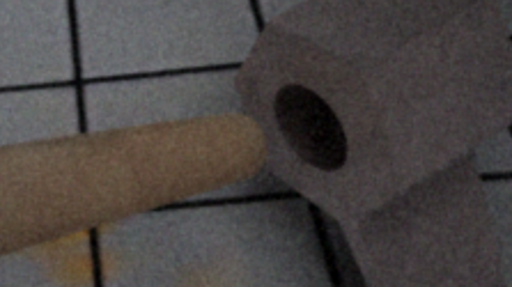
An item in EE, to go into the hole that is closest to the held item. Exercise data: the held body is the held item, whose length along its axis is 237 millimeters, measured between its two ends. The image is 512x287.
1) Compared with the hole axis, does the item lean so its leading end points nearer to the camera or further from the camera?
further
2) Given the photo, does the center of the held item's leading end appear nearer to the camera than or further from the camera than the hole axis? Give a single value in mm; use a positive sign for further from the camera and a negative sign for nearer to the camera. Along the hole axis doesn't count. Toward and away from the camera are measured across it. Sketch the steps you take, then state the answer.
Leading end at x=240, y=145, hole at x=309, y=128
Gap along the axis ≈ 14.5 mm
Pushed straight in, it lands at x=306, y=107
Its miss has a component of 9.7 px nearer to the camera
Scale that way ≈ 3.28 px/mm
Offset = 9.7 / 3.28 = 3.0 mm
So: -3.0
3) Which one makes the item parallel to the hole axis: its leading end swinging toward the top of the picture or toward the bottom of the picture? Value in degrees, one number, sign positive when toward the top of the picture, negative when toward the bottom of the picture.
+11
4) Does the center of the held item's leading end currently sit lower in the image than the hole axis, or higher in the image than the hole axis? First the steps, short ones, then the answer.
Leading end at x=240, y=145, hole at x=309, y=128
Gap along the axis ≈ 14.5 mm
Pushed straight in, it lands at x=306, y=107
Its miss has a component of 19.4 px toward the top of the picture
Scale that way ≈ 5.78 px/mm
Offset = 19.4 / 5.78 = 3.4 mm
So: higher
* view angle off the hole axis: 58°
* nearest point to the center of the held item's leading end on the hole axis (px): x=244, y=166
